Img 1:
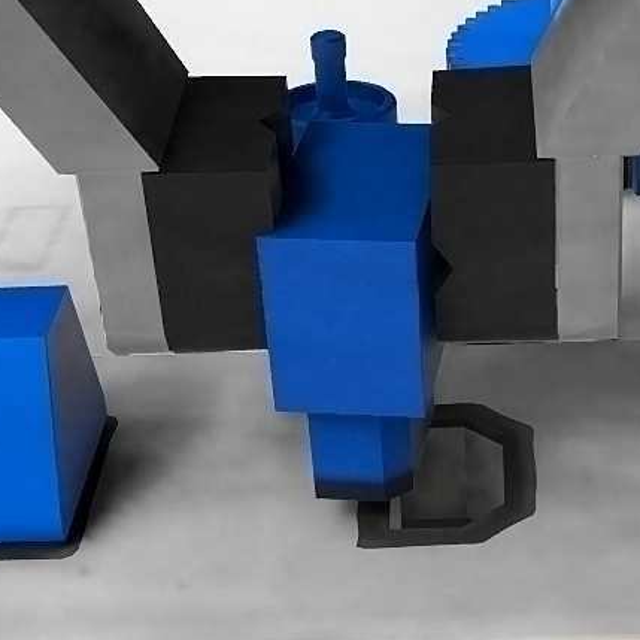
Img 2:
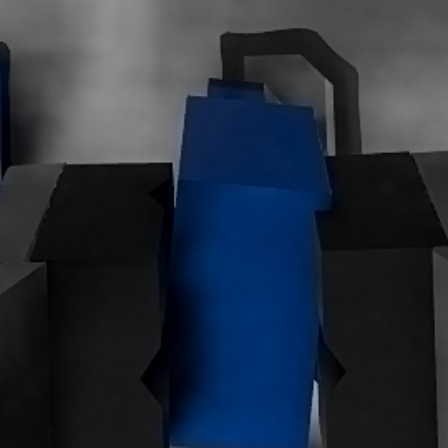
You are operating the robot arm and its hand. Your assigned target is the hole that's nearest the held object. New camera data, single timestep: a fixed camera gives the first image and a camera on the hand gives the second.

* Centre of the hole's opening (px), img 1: [447, 471]
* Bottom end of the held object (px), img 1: [378, 445]
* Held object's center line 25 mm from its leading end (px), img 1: [360, 188]
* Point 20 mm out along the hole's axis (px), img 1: [437, 266]
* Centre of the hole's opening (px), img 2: [291, 140]
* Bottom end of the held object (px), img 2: [238, 157]
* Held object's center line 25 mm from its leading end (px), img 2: [242, 310]
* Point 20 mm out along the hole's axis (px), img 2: [305, 232]
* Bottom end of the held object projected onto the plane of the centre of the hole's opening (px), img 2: [238, 145]
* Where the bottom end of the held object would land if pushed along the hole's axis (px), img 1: [380, 475]
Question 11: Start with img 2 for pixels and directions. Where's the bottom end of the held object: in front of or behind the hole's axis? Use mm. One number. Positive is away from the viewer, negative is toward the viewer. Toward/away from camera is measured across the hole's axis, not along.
0.0
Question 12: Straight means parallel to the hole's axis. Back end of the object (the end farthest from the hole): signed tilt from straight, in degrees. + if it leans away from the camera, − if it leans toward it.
4°
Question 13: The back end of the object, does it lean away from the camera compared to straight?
Yes
